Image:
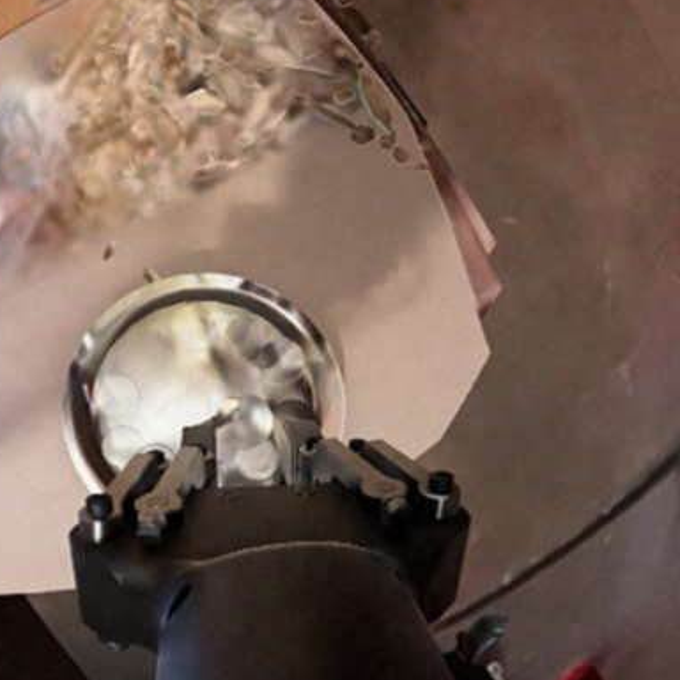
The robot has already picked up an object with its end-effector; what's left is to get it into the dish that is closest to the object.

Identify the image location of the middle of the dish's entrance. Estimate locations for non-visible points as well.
(203, 417)
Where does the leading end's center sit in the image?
(243, 421)
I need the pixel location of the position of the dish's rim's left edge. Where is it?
(71, 415)
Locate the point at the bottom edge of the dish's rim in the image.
(203, 537)
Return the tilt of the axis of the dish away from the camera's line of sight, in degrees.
14.9 deg
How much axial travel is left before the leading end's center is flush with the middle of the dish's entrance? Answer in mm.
Hard to tell from nearly end-on: probably 46 to 75 mm. A side view would help.
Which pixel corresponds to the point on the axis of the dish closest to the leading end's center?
(204, 447)
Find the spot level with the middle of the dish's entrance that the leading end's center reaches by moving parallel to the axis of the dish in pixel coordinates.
(235, 396)
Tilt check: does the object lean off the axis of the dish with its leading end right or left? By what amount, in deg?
Can't tell exactly from this view: probably between 30.0 deg left and 4.0 deg right. I'd look again from closer, or from another side.
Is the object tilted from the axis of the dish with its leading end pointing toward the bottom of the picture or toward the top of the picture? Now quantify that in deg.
Can't tell exactly from this view: probably between 18.0 deg up and 16.0 deg down. I'd look again from closer, or from another side.
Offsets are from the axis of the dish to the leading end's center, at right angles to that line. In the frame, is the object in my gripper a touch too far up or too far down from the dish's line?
up
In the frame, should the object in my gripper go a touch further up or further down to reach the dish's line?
down
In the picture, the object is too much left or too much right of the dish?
Too much right
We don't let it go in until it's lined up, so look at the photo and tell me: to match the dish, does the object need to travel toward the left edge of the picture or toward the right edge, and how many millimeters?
Toward the left edge, 16.4 mm
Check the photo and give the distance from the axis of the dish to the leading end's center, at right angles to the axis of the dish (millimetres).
19.9 mm
